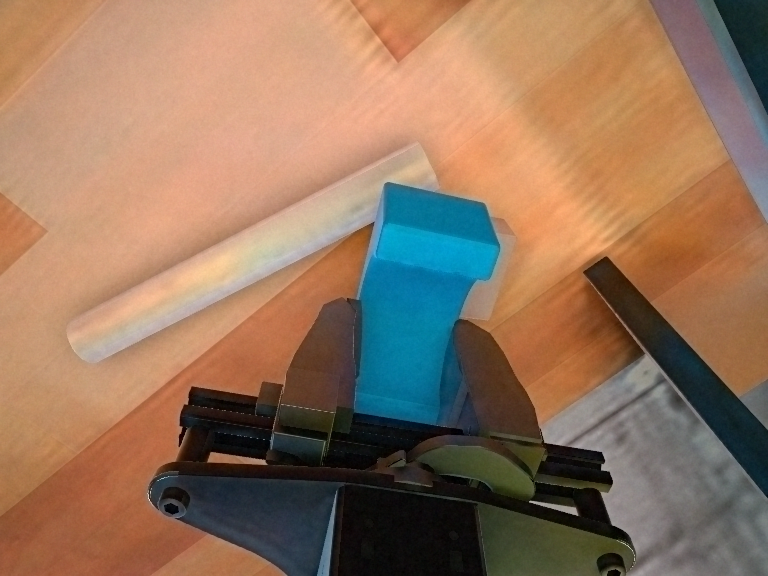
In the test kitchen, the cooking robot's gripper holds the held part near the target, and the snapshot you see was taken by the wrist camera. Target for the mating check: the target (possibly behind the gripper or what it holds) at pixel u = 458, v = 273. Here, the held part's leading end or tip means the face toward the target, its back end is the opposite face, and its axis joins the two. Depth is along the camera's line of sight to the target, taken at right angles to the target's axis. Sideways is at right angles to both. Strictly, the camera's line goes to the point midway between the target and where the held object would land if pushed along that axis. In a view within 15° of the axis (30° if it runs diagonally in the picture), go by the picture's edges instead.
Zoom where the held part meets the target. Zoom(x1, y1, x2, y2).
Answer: zoom(210, 80, 590, 460)
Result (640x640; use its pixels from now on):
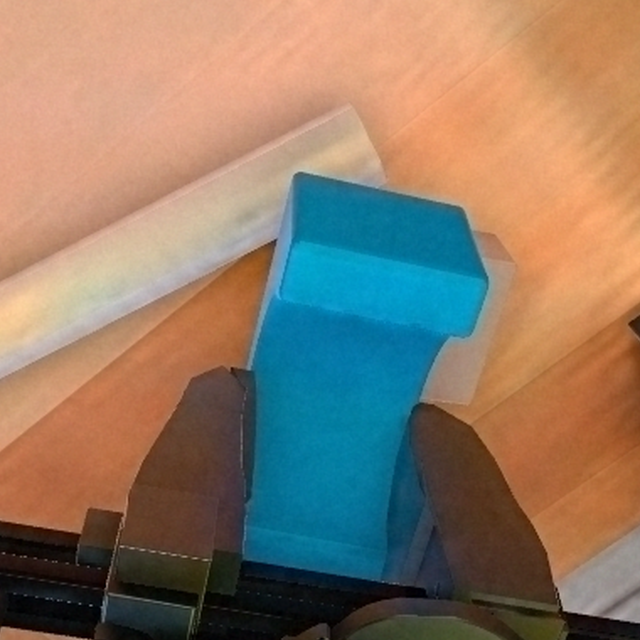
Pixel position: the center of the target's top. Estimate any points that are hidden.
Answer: (418, 325)
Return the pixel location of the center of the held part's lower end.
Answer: (336, 345)
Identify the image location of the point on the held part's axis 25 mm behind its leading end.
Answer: (341, 421)
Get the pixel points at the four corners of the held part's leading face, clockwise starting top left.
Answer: (294, 166), (466, 204), (372, 497), (222, 468)
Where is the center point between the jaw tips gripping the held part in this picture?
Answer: (317, 445)
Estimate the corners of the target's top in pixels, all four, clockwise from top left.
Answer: (359, 236), (520, 261), (472, 406), (321, 388)
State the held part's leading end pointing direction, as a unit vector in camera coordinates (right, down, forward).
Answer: [0.01, -0.48, 0.88]
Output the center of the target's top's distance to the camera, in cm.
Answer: 20.0 cm
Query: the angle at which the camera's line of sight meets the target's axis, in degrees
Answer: 30°
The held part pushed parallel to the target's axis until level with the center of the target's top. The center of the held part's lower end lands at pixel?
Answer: (333, 337)
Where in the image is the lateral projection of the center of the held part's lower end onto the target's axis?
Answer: (422, 334)
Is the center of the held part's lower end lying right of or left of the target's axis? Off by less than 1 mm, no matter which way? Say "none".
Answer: left
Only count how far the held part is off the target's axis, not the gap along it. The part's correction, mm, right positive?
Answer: 14.7 mm
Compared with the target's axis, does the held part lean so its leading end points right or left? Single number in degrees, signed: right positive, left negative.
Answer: 7
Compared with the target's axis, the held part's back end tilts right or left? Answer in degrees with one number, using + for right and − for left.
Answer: -7
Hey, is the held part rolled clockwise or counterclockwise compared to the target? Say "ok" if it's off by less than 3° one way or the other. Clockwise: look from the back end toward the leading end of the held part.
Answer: ok
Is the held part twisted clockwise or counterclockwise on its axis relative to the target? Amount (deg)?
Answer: clockwise, 1°
